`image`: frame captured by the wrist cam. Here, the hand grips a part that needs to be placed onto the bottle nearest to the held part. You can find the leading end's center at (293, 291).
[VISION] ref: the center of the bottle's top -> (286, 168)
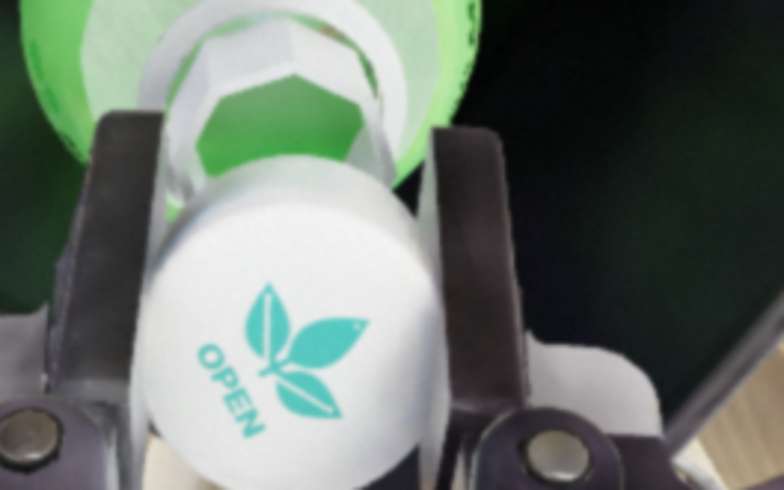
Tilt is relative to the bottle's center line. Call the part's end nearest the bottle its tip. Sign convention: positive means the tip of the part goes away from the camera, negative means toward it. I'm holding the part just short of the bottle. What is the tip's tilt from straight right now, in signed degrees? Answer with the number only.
10
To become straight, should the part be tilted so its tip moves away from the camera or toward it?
It should be tilted so its tip moves toward the camera.
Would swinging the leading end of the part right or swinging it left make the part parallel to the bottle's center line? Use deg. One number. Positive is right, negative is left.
-3
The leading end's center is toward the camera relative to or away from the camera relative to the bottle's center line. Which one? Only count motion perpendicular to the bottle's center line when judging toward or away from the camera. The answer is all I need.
Away
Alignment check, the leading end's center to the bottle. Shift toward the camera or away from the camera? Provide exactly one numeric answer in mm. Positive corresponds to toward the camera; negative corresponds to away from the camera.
10.5
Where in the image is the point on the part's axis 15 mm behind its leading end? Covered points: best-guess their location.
(293, 338)
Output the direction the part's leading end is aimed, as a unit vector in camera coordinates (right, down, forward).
[-0.07, -0.23, 0.97]
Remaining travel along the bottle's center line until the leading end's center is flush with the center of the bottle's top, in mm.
8.4 mm
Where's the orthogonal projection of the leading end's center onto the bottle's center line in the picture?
(292, 198)
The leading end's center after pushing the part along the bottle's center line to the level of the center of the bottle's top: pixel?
(287, 258)
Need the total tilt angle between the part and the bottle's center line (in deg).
10 deg
